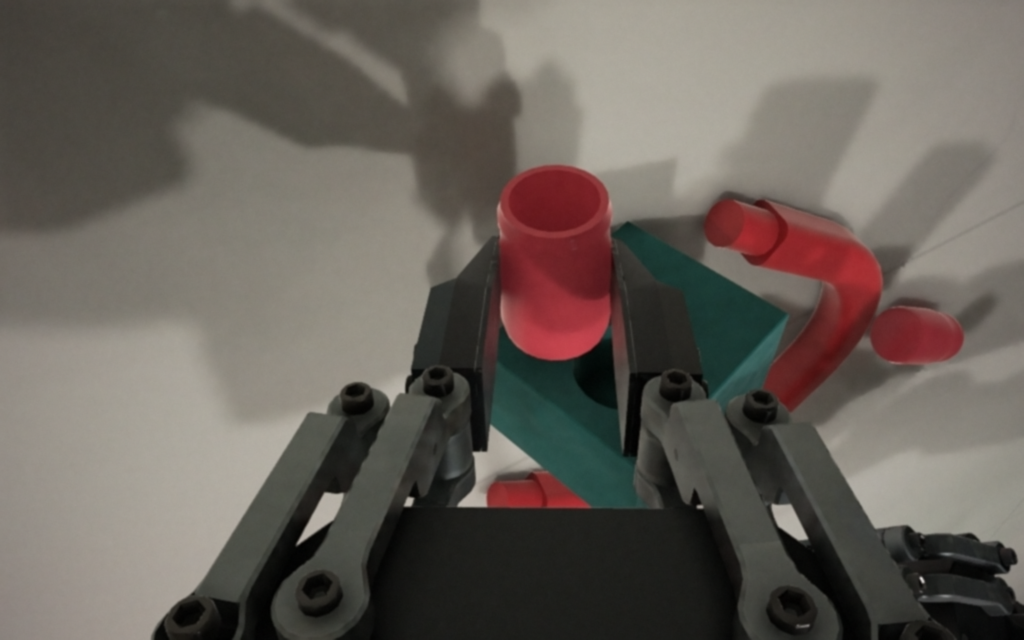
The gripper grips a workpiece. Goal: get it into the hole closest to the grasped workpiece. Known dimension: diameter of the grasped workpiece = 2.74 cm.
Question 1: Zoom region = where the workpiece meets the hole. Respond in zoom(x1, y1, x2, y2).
zoom(360, 90, 750, 480)
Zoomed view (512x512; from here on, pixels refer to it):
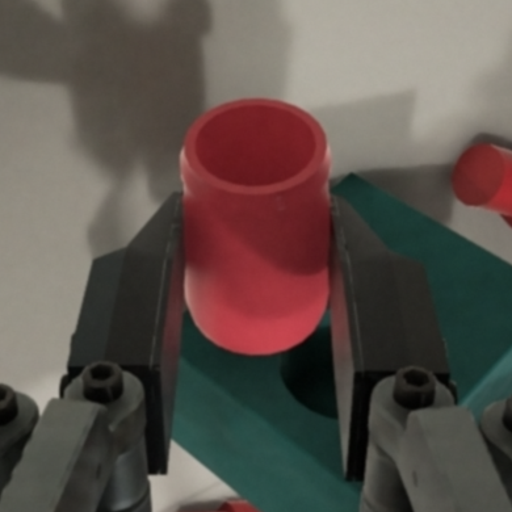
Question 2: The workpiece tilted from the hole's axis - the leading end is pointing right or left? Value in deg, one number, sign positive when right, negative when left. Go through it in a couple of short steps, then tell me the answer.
Leading end at [256, 306]
30 mm back along its center line: [255, 196]
If it were straight, that would be at [255, 198]
The difference has a component of 0.2 px left
At about 5.77 px/mm, that's 0.2 / 5.77 = 0.0 mm
Its tail end leans asin(0.0 / 30) = 0° that way
So: 0
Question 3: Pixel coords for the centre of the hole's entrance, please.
[347, 362]
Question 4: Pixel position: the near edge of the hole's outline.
[346, 421]
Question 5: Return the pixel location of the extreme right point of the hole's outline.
[418, 365]
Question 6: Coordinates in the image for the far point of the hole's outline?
[348, 307]
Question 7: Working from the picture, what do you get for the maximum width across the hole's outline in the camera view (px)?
140 px
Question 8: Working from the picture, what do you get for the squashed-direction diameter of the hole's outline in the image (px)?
112 px
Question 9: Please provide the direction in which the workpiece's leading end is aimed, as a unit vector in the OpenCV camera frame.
[0.05, 0.64, 0.77]
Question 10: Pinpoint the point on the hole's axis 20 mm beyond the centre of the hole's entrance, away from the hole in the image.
[354, 301]
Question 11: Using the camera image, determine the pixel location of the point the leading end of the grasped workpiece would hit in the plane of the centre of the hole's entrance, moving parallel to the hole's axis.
[257, 355]
